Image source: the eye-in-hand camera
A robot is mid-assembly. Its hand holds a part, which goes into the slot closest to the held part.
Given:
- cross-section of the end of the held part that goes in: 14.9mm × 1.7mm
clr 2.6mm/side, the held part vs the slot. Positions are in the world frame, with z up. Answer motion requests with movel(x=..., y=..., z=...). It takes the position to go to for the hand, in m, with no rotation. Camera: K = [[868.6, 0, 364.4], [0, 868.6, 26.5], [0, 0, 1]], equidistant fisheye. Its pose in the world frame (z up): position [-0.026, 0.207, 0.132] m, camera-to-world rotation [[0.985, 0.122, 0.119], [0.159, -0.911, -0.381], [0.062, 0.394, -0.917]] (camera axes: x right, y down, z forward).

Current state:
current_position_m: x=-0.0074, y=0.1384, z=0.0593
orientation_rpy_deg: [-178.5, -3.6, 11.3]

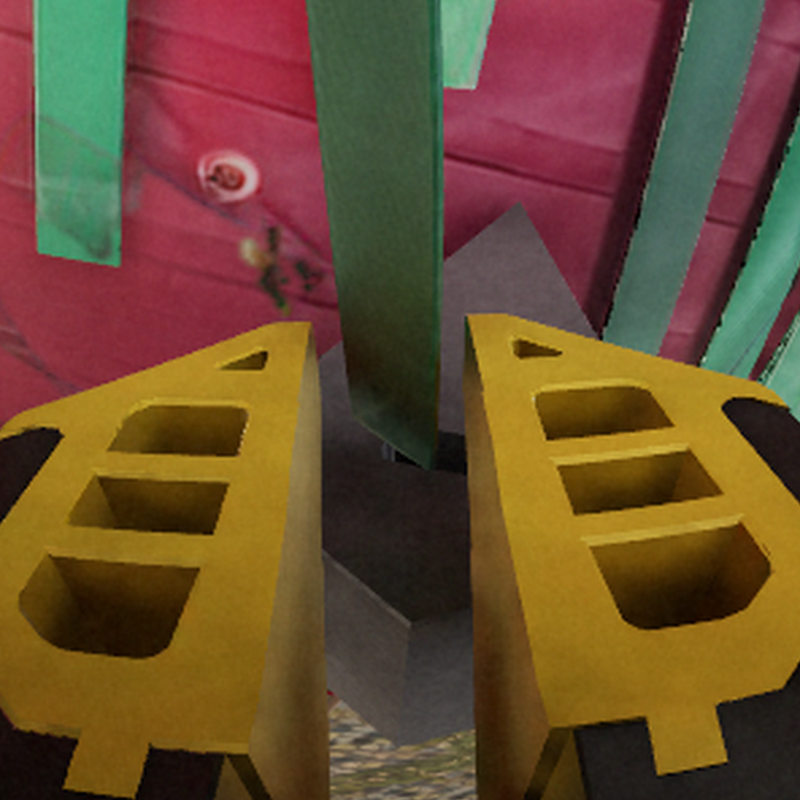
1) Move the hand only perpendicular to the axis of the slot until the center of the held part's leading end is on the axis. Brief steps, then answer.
Now at x=-0.0074, y=0.1384, z=0.0593
Move by x=0.0090, y=0.0014, z=-0.0031
x: -0.0074 + 0.0090 = 0.0016
y: 0.1384 + 0.0014 = 0.1398
z: 0.0593 - 0.0031 = 0.0562
Answer: movel(x=0.0016, y=0.1398, z=0.0562)
